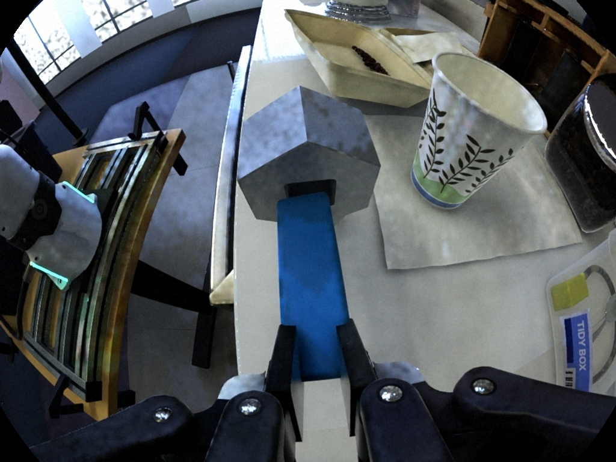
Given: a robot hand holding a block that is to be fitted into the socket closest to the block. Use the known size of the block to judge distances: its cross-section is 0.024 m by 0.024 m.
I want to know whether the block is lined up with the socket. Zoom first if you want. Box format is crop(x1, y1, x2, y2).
crop(150, 120, 460, 430)
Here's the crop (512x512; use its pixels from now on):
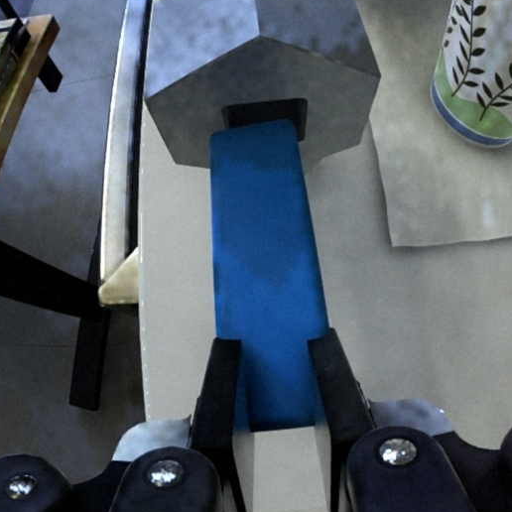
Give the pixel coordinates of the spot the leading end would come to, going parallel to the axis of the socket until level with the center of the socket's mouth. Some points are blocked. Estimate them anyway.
(254, 125)
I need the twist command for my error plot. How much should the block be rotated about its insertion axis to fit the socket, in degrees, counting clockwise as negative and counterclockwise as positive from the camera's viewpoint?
-5°
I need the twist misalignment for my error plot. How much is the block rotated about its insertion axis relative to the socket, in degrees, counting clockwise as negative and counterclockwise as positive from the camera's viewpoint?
5°
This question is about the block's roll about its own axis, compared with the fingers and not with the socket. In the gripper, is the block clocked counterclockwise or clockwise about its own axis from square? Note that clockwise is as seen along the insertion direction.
counterclockwise
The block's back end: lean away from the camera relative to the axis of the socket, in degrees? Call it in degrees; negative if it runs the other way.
-10
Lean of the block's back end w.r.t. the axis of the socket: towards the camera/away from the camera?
towards
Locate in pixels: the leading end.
(256, 148)
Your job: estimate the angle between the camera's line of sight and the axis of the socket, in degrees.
57
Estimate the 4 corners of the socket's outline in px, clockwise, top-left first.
(220, 106), (308, 96), (304, 141), (230, 149)
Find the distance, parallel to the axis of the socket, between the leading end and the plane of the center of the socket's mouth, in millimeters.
8.1 mm
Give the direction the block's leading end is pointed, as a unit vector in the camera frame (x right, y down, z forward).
[-0.09, -0.82, 0.56]
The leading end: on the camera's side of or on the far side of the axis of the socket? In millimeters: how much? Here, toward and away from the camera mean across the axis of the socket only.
0.5 mm to the camera's side
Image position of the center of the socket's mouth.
(266, 125)
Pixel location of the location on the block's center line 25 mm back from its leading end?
(264, 221)
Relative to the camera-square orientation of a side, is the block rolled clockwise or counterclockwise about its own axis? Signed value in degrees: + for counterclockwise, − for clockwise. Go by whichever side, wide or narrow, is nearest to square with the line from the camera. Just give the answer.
5
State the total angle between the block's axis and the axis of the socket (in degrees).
10
